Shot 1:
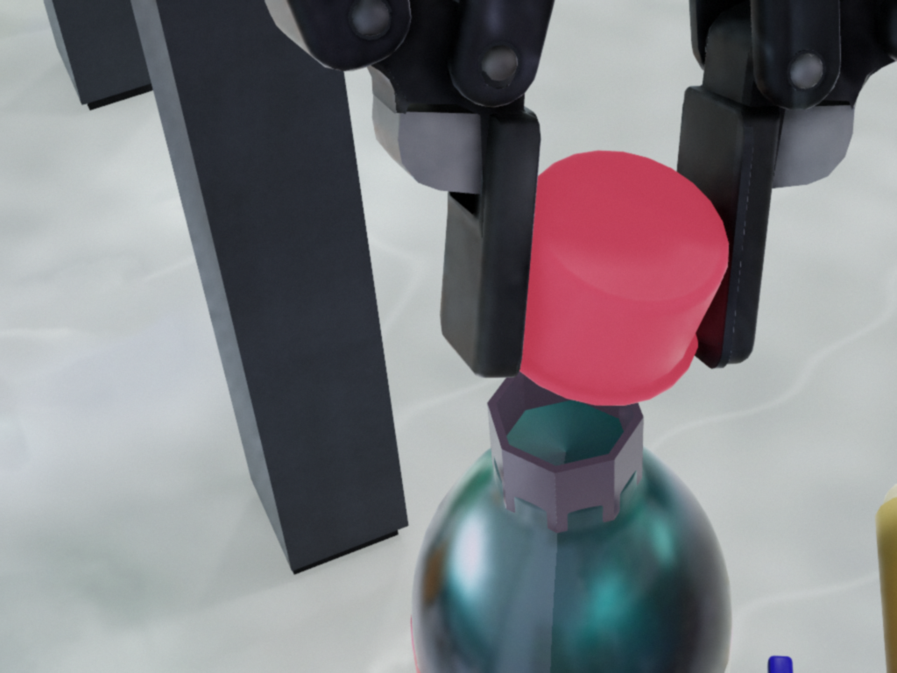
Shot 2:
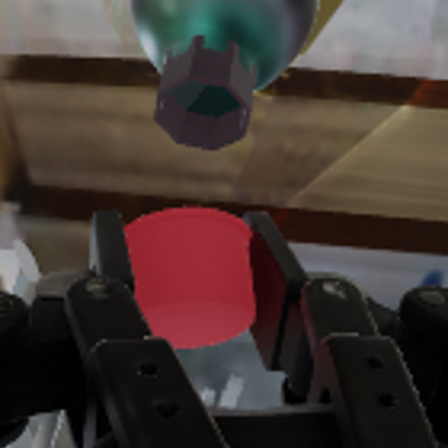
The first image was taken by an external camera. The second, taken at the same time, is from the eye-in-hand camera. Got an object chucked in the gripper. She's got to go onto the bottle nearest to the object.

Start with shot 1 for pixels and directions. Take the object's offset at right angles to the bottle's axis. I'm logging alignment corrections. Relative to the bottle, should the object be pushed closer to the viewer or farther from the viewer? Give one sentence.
It should be pushed farther from the viewer.
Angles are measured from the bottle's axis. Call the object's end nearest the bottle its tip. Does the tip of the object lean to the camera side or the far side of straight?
It leans to the far side, by 3°.
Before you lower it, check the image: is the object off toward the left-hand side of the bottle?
No
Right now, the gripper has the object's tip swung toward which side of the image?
Left
